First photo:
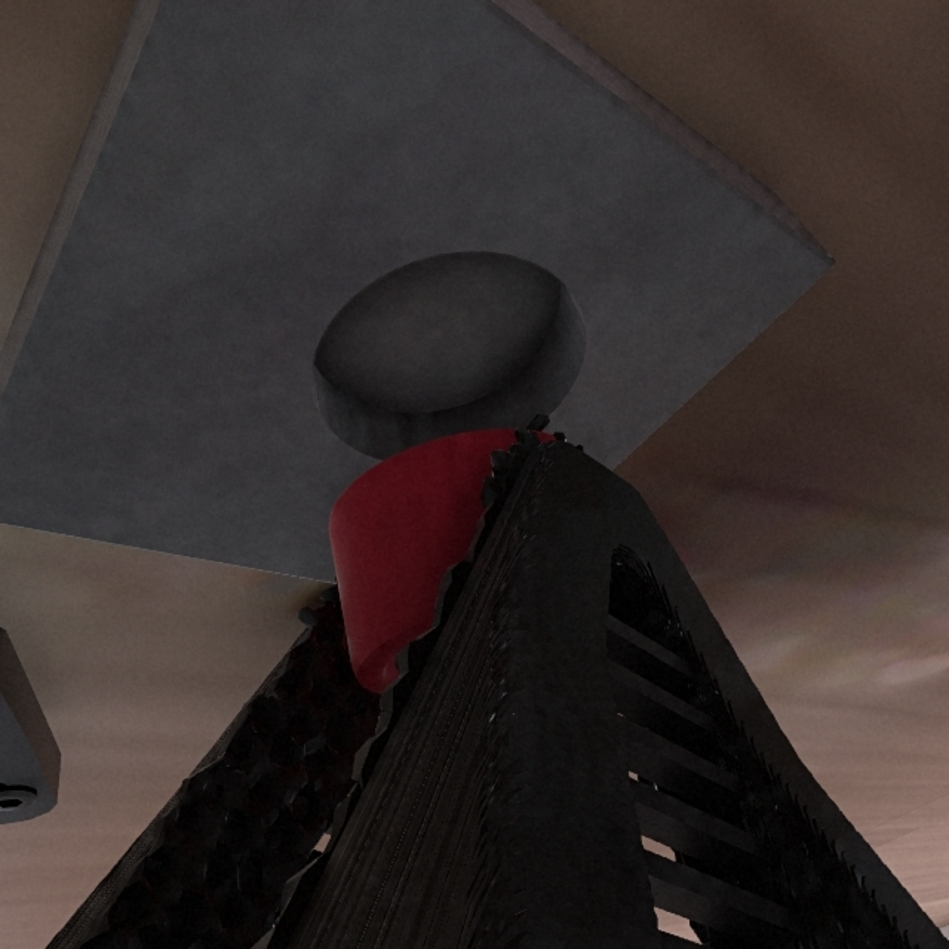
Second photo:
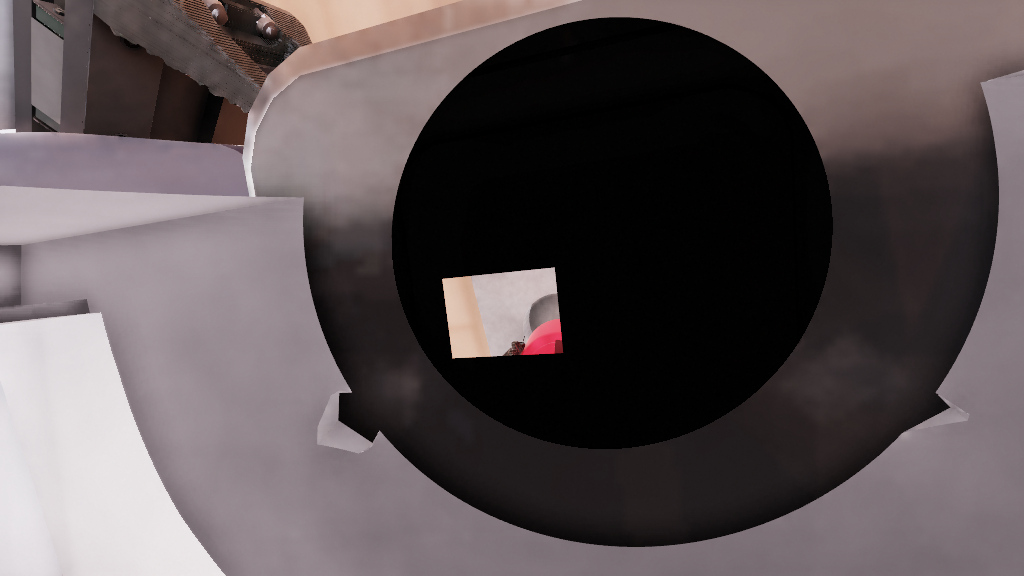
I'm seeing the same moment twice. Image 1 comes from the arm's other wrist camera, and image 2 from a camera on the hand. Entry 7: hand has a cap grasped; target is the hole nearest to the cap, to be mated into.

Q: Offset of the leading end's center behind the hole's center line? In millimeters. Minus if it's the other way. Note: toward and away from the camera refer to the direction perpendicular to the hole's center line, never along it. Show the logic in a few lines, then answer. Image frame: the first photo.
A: The first photo: leading end at (460, 502), hole at (452, 371)
The second photo: leading end at (564, 356), hole at (562, 332)
Let g be the gap along the axis, d the offset away from the first photo's camera, and s the offset to the right in the first photo
s ≈ -4.0 mm
In the first photo it looks 15.2 mm out along the axis: 0.7 g + 0.72 d + 0.02 s = 15.2
In the second photo it looks 8.8 mm out along the axis: 0.45 g - 0.87 d - 0.2 s = 8.8
Solving: g = 20.4 mm, d = 1.4 mm
So: 1.4

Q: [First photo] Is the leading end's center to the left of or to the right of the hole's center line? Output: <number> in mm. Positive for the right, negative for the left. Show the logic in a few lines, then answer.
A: Leading end at (460, 502), hole at (452, 371)
Gap along the axis ≈ 20.5 mm
Pushed straight in, it lands at (426, 387)
Its miss has a component of 29.6 px to the left
Scale that way ≈ 7.33 px/mm
Offset = 29.6 / 7.33 = 4.0 mm
So: -4.0

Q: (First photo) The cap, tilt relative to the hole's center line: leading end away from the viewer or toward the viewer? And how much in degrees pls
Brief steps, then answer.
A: Leading end at (460, 502)
10 mm back along its center line: (480, 577)
If it were straight, that would be at (480, 570)
The difference has a component of 7.7 px away from the viewer
At about 4.61 px/mm, that's 7.7 / 4.61 = 1.7 mm
Its tail end leans asin(1.7 / 10) = 10° that way, so its leading end points toward the viewer
So: Toward, 10 degrees

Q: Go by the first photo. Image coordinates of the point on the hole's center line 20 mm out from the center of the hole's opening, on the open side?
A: (489, 483)

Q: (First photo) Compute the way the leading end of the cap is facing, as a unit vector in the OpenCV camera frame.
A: [-0.24, -0.84, 0.48]

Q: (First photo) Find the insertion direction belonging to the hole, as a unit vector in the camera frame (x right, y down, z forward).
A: [-0.24, -0.75, 0.62]

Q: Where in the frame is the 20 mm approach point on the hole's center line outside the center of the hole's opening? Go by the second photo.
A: (554, 352)

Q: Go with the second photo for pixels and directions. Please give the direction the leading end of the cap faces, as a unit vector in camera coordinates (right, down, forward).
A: [0.20, -0.18, 0.96]

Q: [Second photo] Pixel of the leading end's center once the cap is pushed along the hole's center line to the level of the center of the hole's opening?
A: (571, 334)
